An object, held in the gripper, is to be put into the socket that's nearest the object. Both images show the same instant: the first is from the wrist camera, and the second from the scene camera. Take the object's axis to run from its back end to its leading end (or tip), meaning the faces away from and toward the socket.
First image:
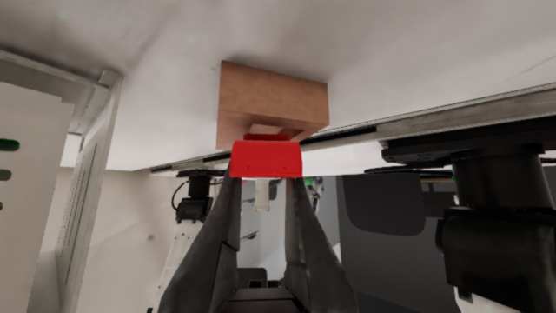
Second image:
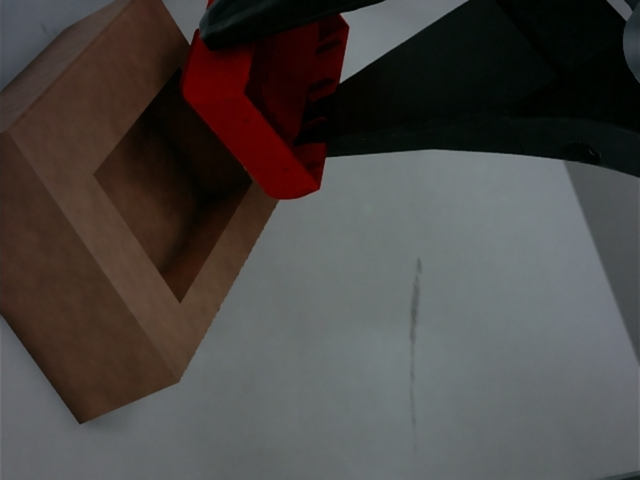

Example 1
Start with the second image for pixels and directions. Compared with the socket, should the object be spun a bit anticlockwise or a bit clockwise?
clockwise
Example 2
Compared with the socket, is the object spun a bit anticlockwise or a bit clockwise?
anticlockwise
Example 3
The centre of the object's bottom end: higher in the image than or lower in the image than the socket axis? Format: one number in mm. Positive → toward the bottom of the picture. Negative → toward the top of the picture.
-13.4
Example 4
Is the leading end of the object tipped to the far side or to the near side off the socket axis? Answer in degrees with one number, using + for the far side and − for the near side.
3.0
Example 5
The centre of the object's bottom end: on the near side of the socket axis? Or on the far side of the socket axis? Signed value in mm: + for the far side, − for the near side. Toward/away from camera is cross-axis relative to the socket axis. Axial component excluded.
24.1
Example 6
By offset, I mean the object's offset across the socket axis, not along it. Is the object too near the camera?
No
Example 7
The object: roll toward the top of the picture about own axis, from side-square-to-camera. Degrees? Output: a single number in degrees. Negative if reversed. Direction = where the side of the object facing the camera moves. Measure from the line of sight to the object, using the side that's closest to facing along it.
-28.7
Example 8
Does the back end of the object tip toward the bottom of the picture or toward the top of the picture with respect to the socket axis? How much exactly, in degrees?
down, 1.5°
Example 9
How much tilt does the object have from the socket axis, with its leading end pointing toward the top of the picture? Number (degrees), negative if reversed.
1.5
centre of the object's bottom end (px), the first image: (266, 139)
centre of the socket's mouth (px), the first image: (266, 140)
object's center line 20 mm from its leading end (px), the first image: (266, 171)
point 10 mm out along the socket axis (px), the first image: (266, 152)
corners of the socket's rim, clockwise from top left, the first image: (253, 123), (305, 130), (274, 150), (238, 147)
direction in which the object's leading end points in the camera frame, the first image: [0.00, -0.99, 0.13]
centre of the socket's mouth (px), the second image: (179, 178)
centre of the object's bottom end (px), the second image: (218, 95)
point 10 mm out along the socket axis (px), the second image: (214, 161)
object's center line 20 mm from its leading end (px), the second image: (286, 63)
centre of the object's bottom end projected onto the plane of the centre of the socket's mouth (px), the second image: (195, 107)
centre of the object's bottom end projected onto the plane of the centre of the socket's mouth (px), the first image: (266, 128)
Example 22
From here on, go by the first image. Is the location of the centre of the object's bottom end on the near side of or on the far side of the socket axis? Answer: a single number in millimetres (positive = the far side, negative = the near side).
-27.5
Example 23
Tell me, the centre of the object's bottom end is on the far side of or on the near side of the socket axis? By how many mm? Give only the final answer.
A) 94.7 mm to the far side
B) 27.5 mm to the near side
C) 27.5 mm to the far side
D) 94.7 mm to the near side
B
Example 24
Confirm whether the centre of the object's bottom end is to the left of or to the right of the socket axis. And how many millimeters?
right, 0.1 mm
